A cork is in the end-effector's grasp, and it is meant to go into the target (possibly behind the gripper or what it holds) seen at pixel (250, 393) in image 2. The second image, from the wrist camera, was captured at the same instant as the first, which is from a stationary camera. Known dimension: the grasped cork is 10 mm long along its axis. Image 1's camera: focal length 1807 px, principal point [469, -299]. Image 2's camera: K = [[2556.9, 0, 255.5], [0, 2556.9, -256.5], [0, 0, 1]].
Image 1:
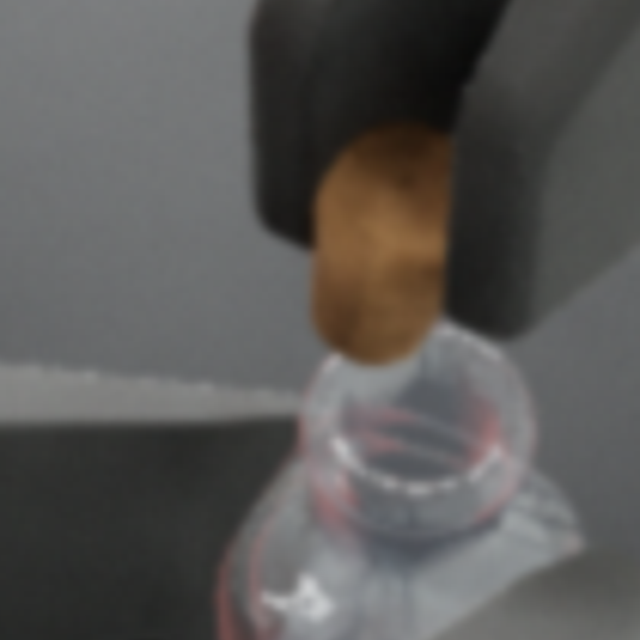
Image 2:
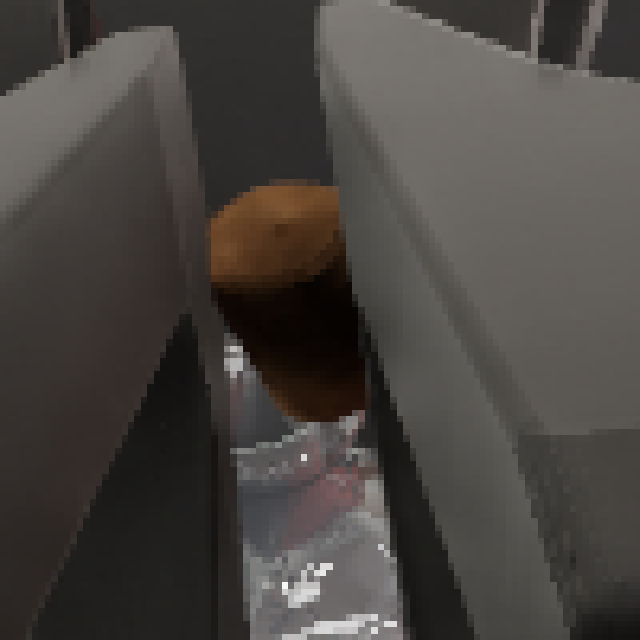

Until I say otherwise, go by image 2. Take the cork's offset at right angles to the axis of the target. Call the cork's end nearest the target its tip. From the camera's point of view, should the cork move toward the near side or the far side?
Toward the far side.
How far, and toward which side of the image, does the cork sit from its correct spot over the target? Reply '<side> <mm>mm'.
right 4mm
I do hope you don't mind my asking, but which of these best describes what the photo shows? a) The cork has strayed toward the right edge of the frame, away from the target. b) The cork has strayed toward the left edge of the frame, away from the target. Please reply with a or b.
a
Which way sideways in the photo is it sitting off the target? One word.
right
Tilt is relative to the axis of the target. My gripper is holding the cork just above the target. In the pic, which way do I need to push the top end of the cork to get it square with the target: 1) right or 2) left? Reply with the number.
1
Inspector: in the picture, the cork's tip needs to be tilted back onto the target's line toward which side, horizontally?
Left
